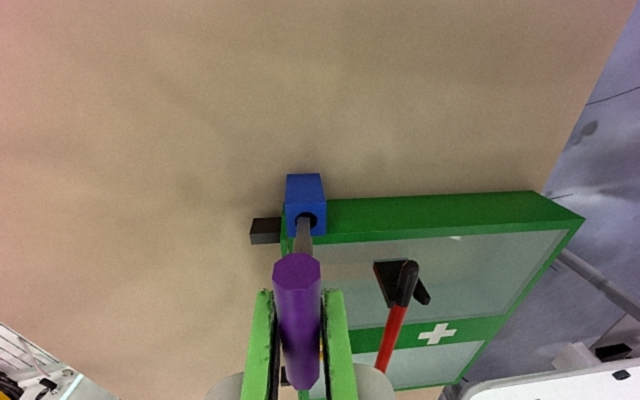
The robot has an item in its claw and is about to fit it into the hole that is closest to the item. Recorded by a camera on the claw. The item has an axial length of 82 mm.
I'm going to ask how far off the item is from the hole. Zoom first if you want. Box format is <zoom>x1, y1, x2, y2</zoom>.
<zoom>240, 160, 340, 260</zoom>
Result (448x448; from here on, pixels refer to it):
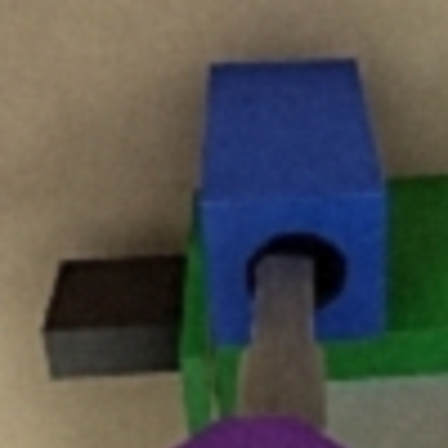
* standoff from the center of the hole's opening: 2.4 mm
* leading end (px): (285, 269)
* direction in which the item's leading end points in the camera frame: [-0.05, -0.51, 0.86]
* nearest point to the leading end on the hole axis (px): (297, 283)
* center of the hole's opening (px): (296, 274)
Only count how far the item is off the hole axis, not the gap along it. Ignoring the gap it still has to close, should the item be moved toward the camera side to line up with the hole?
No
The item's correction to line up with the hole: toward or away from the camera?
Away
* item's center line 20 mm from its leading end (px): (283, 356)
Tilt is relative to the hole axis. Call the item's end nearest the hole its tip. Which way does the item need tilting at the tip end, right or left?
Left
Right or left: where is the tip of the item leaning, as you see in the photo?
right
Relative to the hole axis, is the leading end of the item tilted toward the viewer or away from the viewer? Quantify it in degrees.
1 deg away
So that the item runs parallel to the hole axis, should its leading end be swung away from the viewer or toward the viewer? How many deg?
1 deg toward
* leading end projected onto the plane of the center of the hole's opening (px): (285, 259)
